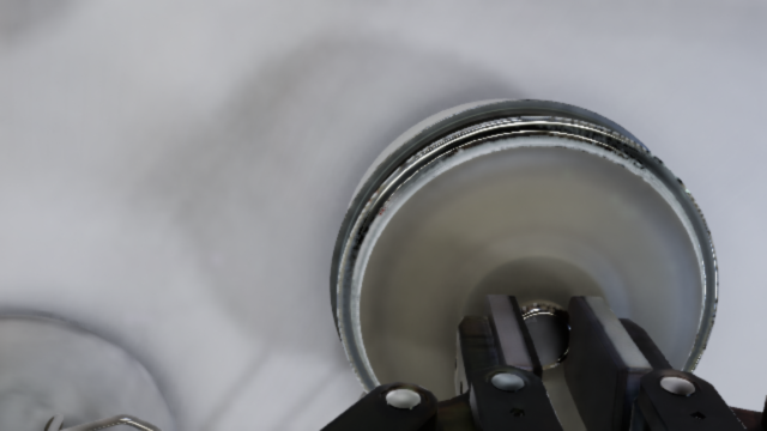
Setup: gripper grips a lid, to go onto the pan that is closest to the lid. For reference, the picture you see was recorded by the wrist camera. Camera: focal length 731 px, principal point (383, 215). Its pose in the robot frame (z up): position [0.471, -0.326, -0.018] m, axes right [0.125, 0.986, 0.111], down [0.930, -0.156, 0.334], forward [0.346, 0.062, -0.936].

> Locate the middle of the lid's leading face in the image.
(525, 304)

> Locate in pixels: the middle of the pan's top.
(512, 280)

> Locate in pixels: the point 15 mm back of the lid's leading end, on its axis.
(536, 330)

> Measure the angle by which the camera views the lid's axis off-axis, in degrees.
26

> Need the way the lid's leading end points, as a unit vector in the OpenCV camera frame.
[0.01, -0.29, 0.96]

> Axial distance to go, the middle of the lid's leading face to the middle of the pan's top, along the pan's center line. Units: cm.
1.4 cm

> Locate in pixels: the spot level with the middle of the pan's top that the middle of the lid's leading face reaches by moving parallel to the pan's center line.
(510, 280)

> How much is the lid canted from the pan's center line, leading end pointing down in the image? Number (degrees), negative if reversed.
3

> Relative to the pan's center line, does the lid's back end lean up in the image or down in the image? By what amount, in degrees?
3 deg up

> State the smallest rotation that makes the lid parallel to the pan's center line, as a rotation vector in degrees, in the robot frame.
[-7, 4, 0]

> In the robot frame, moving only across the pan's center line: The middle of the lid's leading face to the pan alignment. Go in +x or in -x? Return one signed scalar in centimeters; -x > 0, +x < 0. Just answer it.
0.0

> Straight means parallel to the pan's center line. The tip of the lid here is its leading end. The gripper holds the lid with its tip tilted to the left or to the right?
The tip is tilted to the right.

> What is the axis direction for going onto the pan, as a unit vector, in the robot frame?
[0.00, 0.00, -1.00]
